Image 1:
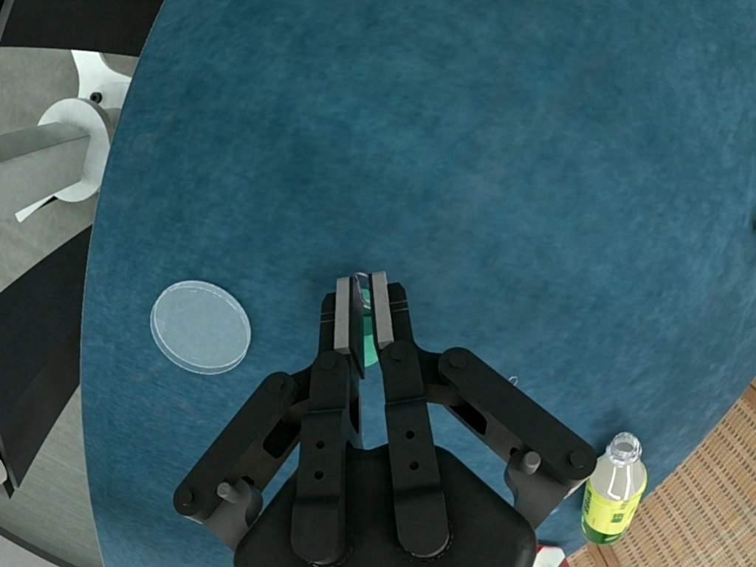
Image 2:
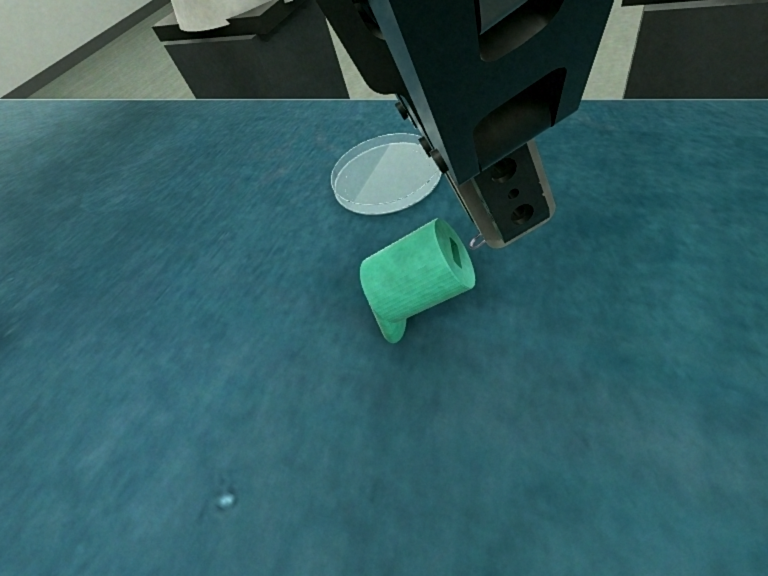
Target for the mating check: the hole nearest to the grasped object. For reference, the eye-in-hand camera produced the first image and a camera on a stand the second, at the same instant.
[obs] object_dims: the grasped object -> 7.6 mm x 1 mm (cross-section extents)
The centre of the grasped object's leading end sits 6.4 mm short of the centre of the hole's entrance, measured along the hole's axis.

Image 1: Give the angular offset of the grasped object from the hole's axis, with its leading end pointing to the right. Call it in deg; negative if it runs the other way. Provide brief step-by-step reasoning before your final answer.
Leading end at x=371, y=308
20 mm back along its center line: x=363, y=284
If it were straight, that would be at x=374, y=281
The difference has a component of 10.7 px to the left
At about 2.41 px/mm, that's 10.7 / 2.41 = 4.4 mm
Its rear end leans asin(4.4 / 20) = 13° that way, so its leading end points to the right
Final answer: 13
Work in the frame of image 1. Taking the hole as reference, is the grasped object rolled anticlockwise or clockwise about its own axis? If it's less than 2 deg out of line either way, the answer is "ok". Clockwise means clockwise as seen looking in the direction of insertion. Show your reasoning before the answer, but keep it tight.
Across its leading end, its midline runs from x=364, y=307 to x=377, y=310
Matched to the hole, that would run from x=364, y=309 to x=377, y=307
So it's rolled about 21° clockwise
Final answer: Clockwise
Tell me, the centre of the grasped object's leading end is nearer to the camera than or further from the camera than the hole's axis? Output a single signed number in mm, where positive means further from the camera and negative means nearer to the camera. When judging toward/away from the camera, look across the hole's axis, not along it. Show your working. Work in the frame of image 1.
Image 1: leading end at x=371, y=308, hole at x=361, y=311
Image 2: leading end at x=469, y=247, hole at x=455, y=252
Let g be the gap along the axis, d the offset away from image 1's camera, and s the offset to the right in image 1
s ≈ 4.1 mm
In image 1 it looks 1.6 mm out along the axis: 0.56 g + 0.83 d - 0.02 s = 1.6
In image 2 it looks 4.8 mm out along the axis: 0.96 g + 0.18 d - 0.23 s = 4.8
Solving: g = 6.4 mm, d = -2.3 mm
Final answer: -2.3
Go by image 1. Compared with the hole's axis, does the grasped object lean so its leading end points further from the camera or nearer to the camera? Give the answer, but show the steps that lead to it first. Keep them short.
Leading end at x=371, y=308
20 mm back along its center line: x=363, y=284
If it were straight, that would be at x=374, y=281
The difference has a component of 3.3 px nearer to the camera
At about 1.9 px/mm, that's 3.3 / 1.9 = 1.7 mm
Its rear end leans asin(1.7 / 20) = 5° that way, so its leading end points further from the camera
Final answer: Further
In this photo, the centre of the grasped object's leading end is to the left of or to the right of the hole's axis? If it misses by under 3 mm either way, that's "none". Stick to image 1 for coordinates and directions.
Right
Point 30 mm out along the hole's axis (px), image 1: x=365, y=271
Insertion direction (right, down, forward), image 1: [-0.08, 0.61, 0.79]
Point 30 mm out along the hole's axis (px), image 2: x=538, y=210
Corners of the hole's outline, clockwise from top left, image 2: x=449, y=235, x=457, y=244, x=462, y=270, x=453, y=261
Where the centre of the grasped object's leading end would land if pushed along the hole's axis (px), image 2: x=453, y=256
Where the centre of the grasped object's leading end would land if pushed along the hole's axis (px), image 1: x=370, y=316
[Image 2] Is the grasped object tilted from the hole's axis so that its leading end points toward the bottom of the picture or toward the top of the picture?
Down
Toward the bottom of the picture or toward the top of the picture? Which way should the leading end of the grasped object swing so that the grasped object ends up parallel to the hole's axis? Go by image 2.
Up
